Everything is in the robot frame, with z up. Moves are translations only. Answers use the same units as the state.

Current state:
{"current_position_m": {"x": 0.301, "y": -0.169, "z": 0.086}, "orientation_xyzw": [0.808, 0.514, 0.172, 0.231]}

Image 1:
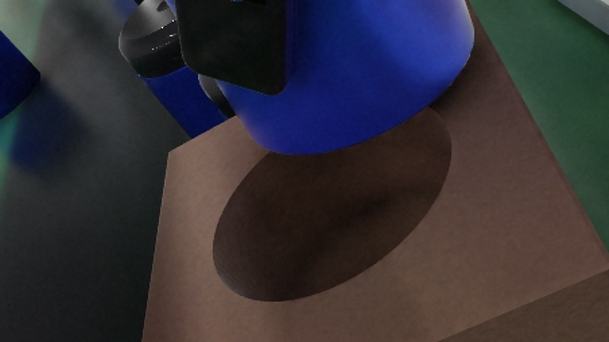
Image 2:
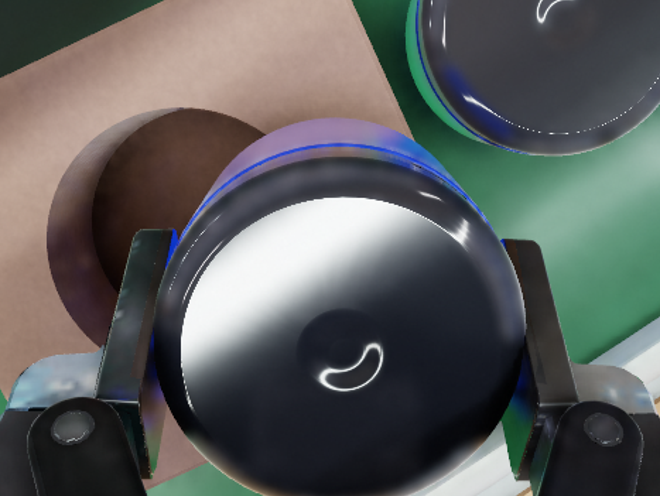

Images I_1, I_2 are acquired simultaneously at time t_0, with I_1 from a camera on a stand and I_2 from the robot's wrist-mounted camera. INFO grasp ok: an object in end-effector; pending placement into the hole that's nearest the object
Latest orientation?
[0.808, 0.514, 0.172, 0.231]
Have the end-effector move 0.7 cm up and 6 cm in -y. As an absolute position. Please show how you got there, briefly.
Now at {"x": 0.301, "y": -0.169, "z": 0.086}
Move by {"x": 0.000, "y": -0.060, "z": 0.007}
x: 0.301 + 0.000 = 0.301
y: -0.169 - 0.060 = -0.229
z: 0.086 + 0.007 = 0.093
Answer: {"x": 0.301, "y": -0.229, "z": 0.093}
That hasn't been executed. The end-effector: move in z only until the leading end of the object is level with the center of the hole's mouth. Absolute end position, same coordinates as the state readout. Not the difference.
{"x": 0.301, "y": -0.169, "z": 0.079}
